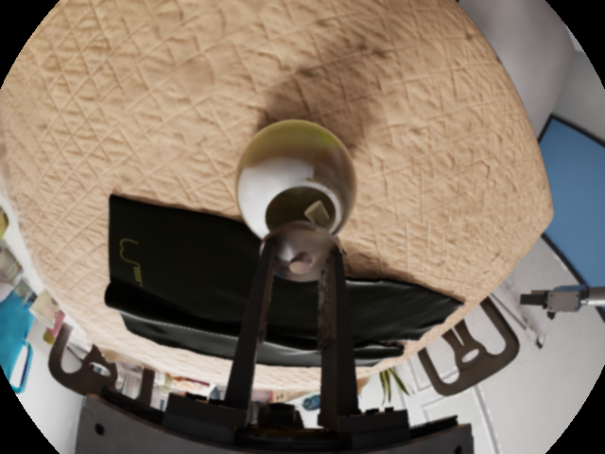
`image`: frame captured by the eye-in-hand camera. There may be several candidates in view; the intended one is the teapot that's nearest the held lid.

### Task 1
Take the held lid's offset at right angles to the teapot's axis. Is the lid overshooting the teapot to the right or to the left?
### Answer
left
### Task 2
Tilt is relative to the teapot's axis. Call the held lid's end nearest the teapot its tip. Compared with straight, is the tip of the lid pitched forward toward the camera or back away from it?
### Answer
The tip is pitched forward toward the camera.
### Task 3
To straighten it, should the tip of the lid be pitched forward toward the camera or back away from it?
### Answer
The tip should be pitched back away from the camera.
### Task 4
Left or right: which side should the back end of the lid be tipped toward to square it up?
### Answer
Right
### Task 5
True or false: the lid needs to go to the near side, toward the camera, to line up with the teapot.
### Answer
True
